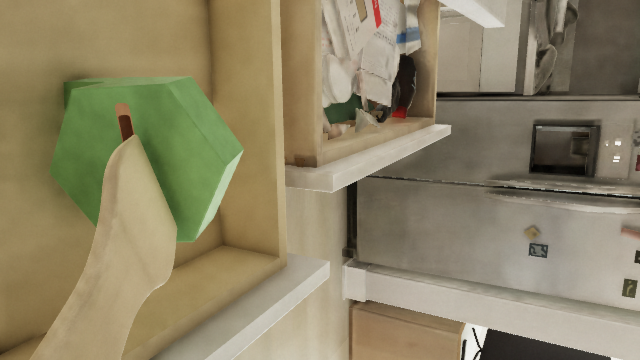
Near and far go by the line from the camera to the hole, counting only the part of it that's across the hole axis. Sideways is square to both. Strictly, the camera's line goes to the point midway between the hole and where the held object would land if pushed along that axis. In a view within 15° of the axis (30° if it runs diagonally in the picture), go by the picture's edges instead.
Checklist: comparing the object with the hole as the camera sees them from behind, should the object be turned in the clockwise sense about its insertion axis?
Yes

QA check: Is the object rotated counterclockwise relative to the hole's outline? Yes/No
Yes

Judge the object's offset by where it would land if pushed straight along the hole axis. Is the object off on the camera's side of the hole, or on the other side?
the camera's side

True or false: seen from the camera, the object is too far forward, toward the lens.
True

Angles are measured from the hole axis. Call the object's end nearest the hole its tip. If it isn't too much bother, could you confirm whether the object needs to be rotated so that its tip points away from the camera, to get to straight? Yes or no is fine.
No

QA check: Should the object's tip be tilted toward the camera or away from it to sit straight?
The tip should be tilted 18° toward the camera.

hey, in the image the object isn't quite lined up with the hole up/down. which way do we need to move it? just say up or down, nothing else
up
